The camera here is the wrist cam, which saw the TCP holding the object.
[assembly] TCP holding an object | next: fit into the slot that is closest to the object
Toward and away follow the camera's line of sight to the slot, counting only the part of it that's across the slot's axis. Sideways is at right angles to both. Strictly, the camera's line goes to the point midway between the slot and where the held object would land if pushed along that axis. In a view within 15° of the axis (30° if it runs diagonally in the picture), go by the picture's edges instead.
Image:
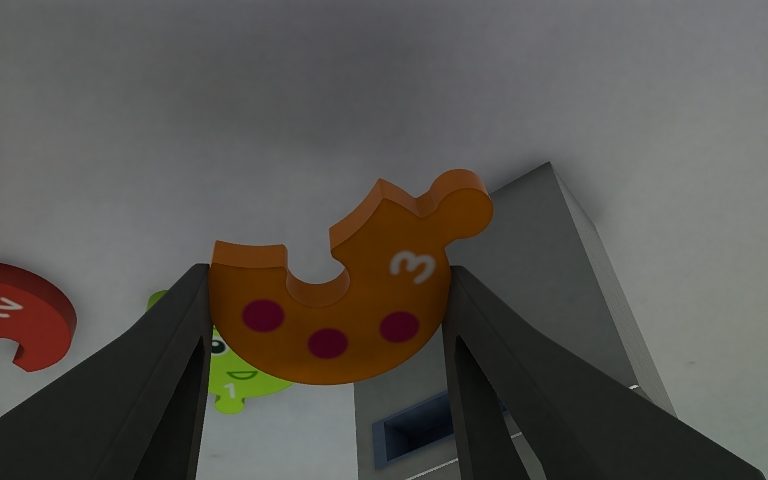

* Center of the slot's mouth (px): [458, 409]
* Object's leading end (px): [391, 356]
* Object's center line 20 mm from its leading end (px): [342, 298]
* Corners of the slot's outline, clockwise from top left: [383, 421], [533, 353], [544, 394], [387, 461]
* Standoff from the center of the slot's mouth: 30.7 mm
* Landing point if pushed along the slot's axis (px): [462, 412]

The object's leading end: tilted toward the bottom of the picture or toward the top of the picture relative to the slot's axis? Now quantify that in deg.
9 degrees down

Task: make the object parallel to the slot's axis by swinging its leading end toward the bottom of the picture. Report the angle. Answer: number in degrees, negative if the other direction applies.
-9

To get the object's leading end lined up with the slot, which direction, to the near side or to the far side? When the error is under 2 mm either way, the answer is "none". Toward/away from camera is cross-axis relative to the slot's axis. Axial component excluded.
none

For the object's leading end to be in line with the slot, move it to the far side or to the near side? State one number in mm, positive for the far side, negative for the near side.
+1.5

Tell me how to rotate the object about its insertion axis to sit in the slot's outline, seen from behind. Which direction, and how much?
Clockwise, 8 degrees

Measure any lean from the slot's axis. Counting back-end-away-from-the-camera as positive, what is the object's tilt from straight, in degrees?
4 degrees
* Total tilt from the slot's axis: 10 degrees
